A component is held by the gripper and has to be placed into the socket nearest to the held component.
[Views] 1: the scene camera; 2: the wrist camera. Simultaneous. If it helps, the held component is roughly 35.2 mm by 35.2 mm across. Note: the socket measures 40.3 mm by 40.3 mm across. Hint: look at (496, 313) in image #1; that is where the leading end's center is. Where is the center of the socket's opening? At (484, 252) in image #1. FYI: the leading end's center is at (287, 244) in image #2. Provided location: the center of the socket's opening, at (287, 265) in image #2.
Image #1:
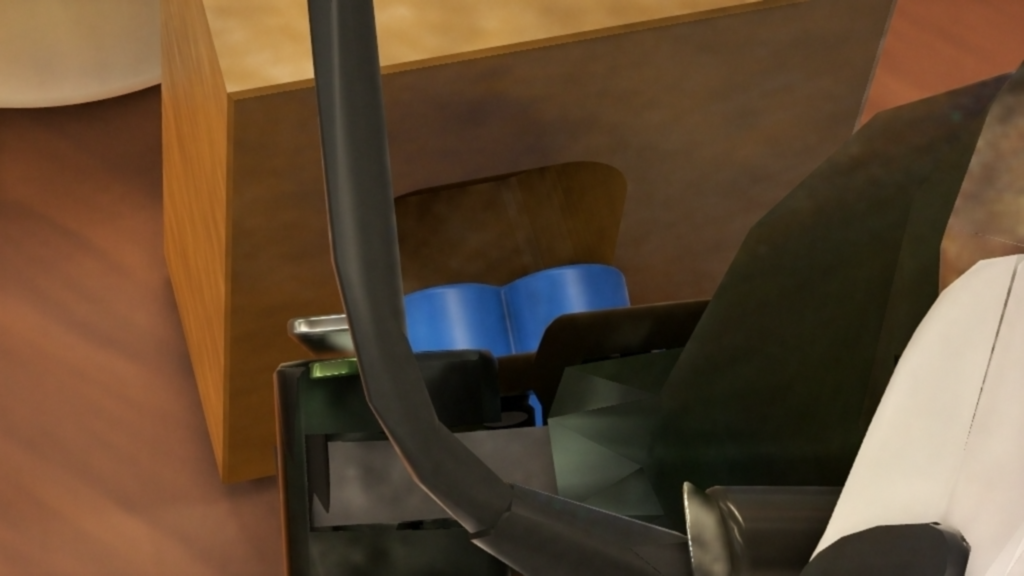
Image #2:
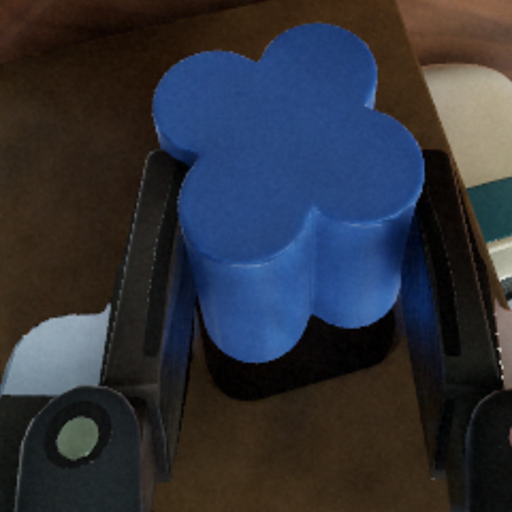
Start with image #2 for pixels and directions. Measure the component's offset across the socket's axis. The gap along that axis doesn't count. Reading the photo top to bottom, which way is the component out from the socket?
Toward the top
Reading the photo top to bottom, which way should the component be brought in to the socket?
Toward the bottom
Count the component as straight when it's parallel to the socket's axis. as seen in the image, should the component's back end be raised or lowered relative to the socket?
it should be lowered.
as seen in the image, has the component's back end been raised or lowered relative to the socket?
it's been raised.
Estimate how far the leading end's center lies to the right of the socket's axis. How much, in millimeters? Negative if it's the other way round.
0.1
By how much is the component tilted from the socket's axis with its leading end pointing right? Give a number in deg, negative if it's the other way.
0
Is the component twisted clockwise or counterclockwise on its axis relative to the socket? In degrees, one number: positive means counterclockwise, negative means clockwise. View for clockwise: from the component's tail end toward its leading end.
4
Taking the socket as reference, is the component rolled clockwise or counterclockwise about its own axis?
Counterclockwise
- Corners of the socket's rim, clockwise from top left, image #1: (353, 200), (635, 149), (604, 299), (342, 349)
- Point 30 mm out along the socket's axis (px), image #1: (540, 432)
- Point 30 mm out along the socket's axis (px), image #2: (285, 231)
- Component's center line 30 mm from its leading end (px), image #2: (284, 162)
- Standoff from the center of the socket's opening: 9.2 mm
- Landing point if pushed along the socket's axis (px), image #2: (287, 254)
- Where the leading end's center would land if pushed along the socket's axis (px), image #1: (480, 260)
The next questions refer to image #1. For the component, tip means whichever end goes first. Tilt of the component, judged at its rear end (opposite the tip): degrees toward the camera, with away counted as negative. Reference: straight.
-11°
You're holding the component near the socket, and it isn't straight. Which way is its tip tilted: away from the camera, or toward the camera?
toward
